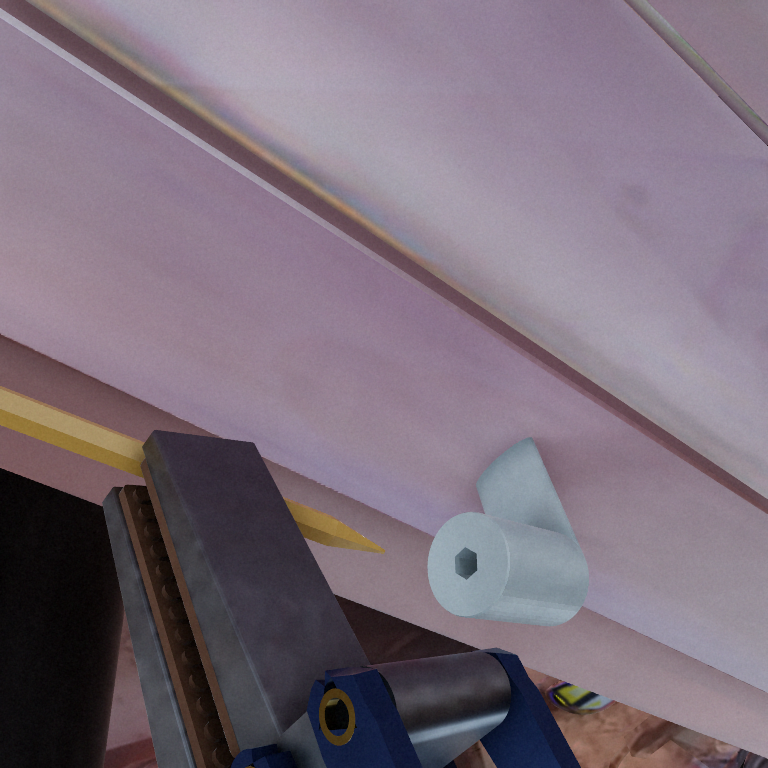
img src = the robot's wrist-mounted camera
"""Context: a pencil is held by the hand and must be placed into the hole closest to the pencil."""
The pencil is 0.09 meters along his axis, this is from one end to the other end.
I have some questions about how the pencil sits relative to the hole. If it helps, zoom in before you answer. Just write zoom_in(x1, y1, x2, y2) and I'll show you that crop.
zoom_in(210, 400, 530, 720)
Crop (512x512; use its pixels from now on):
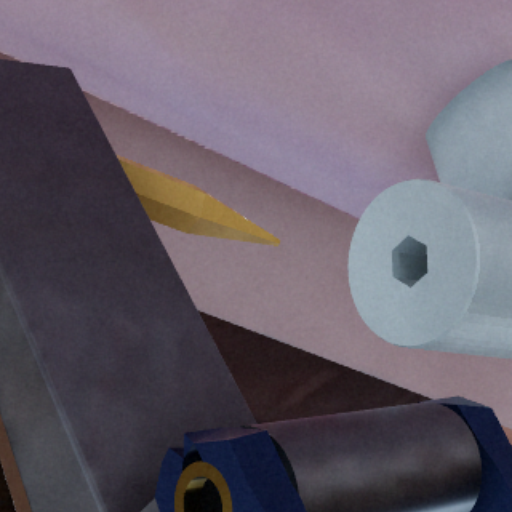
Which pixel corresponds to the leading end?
[278, 242]
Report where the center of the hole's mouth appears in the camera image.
[409, 261]
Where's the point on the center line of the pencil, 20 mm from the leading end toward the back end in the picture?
[151, 194]
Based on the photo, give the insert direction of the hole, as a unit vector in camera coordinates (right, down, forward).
[0.70, 0.26, 0.67]
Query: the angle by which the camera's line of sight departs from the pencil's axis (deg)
58°
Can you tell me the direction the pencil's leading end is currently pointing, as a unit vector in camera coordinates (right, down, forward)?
[0.79, 0.40, 0.46]
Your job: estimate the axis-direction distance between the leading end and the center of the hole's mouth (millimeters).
22.7 mm
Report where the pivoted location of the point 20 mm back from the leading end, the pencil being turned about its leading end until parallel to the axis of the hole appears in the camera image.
[164, 222]
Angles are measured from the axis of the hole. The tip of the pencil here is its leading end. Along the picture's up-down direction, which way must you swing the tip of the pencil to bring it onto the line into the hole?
Upward
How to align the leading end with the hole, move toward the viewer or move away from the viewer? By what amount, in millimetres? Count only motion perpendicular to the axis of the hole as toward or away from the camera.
toward, 4.0 mm
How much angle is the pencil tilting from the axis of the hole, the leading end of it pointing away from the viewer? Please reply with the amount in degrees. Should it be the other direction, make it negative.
-13
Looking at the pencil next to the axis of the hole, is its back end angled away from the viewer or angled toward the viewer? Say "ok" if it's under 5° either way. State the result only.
away
